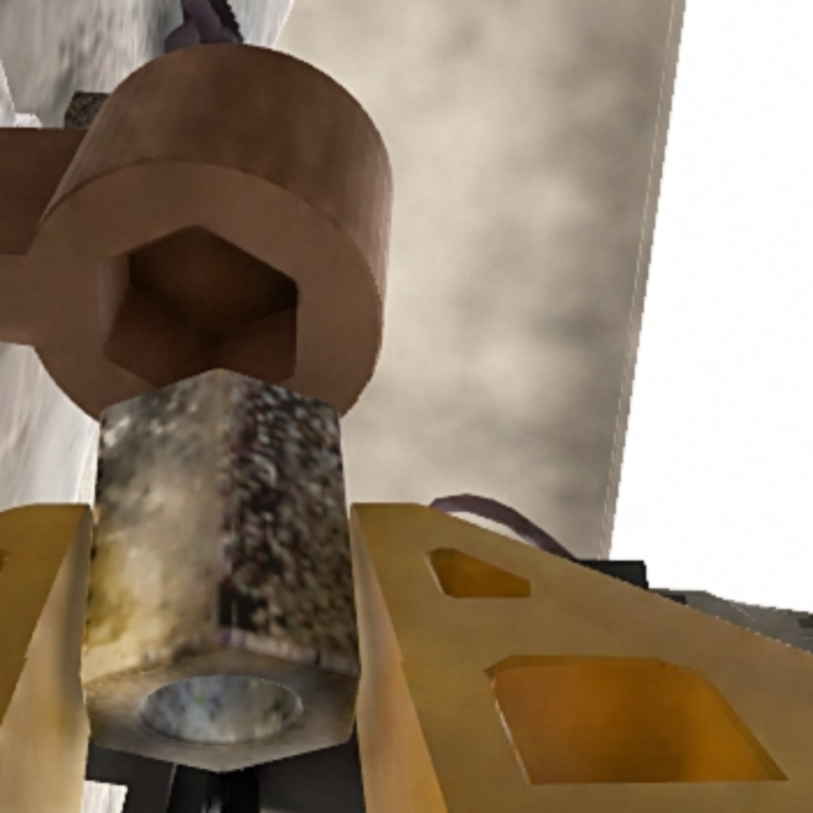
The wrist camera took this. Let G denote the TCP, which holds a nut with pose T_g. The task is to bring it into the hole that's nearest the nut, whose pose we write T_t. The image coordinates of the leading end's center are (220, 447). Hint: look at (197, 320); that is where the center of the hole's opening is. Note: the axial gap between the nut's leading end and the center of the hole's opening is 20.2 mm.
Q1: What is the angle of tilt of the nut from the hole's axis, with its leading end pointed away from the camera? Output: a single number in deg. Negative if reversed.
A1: -13
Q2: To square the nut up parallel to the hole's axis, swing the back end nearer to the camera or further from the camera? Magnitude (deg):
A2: 13° nearer
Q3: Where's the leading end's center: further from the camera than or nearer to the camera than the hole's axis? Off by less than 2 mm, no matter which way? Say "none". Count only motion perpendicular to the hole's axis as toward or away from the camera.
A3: nearer
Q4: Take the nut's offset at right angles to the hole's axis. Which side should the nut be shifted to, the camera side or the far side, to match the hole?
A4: The far side, 5 mm.
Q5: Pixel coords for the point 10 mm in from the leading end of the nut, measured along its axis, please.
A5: (220, 577)
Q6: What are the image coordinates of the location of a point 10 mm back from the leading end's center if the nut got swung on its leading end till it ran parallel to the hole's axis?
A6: (196, 551)
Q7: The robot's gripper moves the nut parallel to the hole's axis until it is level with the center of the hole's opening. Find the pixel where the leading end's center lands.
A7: (257, 287)
